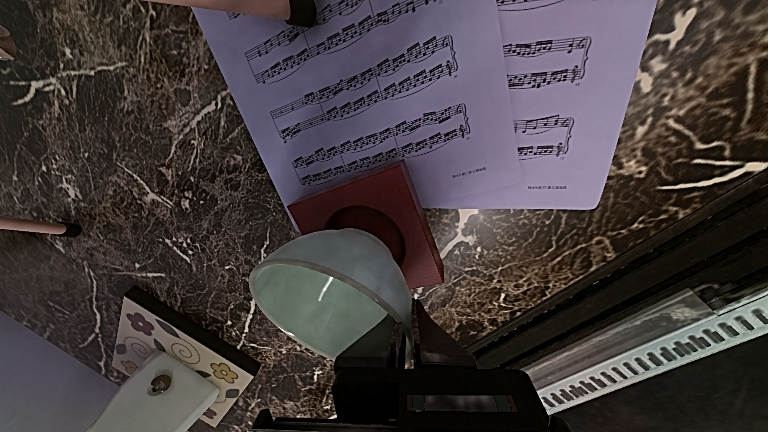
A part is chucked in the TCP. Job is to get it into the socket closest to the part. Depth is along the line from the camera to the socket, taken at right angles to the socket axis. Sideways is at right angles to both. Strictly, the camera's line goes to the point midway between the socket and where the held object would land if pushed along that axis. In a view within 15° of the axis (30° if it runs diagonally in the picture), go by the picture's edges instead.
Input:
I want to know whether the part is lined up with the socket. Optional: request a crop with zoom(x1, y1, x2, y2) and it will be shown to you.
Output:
zoom(260, 180, 460, 380)
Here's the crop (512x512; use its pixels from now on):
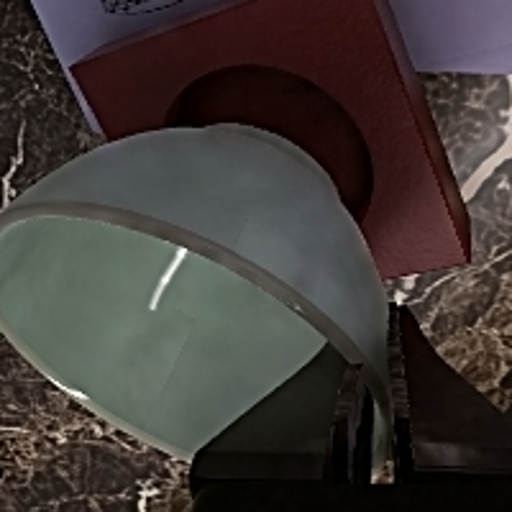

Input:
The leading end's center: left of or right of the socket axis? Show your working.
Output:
Leading end at (258, 189), socket at (263, 170)
Gap along the axis ≈ 9.4 mm
Pushed straight in, it lands at (266, 174)
Its miss has a component of 4.9 px right
Scale that way ≈ 2.97 px/mm
Offset = 4.9 / 2.97 = 1.6 mm
So: Right

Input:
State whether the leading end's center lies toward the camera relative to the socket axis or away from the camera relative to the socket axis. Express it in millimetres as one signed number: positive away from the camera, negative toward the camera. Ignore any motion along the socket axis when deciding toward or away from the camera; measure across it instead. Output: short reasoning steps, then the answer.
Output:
Leading end at (258, 189), socket at (263, 170)
Gap along the axis ≈ 9.4 mm
Pushed straight in, it lands at (266, 174)
Its miss has a component of 2.4 px away from the camera
Scale that way ≈ 2.49 px/mm
Offset = 2.4 / 2.49 = 1.0 mm
So: +1.0

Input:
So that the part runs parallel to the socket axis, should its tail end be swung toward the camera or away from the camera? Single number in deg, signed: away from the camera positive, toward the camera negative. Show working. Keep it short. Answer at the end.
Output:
Leading end at (258, 189)
50 mm back along its center line: (190, 325)
If it were straight, that would be at (203, 292)
The difference has a component of 43.3 px away from the camera
At about 2.82 px/mm, that's 43.3 / 2.82 = 15.4 mm
Its tail end leans asin(15.4 / 50) = 18° that way, so its leading end points toward the camera
So: -18

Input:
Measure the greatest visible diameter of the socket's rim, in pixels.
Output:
224 px

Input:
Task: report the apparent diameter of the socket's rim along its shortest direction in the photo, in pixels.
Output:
186 px

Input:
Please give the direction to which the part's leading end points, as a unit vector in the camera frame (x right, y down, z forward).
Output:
[0.30, -0.62, 0.72]

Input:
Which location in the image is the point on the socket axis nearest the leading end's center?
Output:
(255, 184)
